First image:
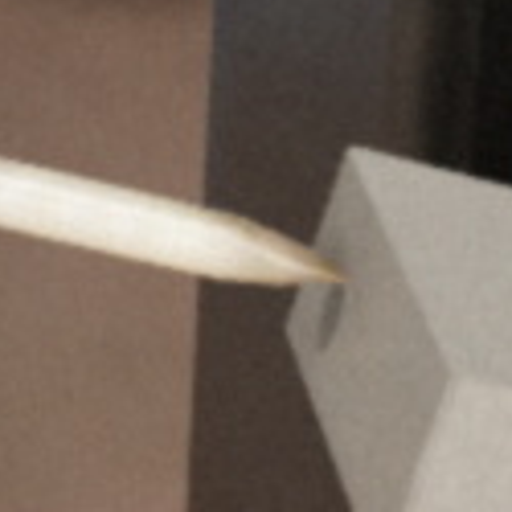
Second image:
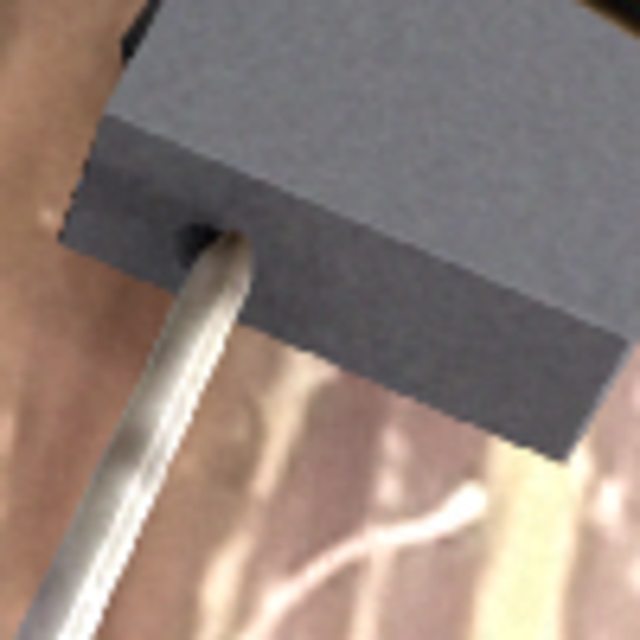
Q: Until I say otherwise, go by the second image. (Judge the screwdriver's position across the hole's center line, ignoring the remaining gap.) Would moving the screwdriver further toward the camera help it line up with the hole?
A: No
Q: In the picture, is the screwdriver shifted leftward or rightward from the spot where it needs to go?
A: It's shifted rightward.
